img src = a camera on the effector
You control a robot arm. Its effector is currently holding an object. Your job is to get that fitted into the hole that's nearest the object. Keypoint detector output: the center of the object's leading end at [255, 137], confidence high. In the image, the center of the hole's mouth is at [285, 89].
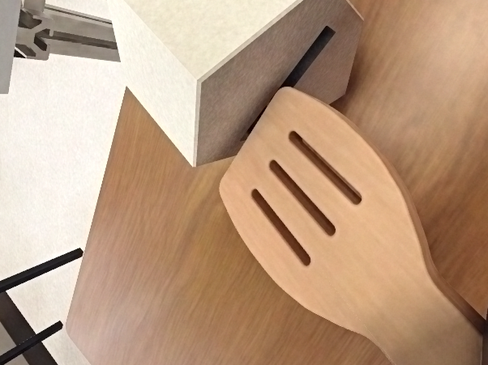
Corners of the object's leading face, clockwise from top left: [280, 83], [295, 89], [233, 183], [215, 184]
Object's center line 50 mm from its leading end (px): [389, 286]
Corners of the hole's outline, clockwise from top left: [326, 25], [336, 32], [253, 138], [238, 141]
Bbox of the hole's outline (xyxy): [238, 25, 336, 141]
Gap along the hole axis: 5 mm
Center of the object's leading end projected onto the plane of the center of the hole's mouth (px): [245, 126]
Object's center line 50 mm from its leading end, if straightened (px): [383, 277]
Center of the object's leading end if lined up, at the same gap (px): [295, 99]
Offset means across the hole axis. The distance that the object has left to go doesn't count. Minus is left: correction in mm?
16 mm
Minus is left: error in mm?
-16 mm
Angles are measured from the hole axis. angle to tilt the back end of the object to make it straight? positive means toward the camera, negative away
-16°
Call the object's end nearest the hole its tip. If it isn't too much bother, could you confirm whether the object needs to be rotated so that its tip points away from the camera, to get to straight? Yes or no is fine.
No
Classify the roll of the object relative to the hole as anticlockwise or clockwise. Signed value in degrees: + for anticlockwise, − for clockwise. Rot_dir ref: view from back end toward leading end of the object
-4
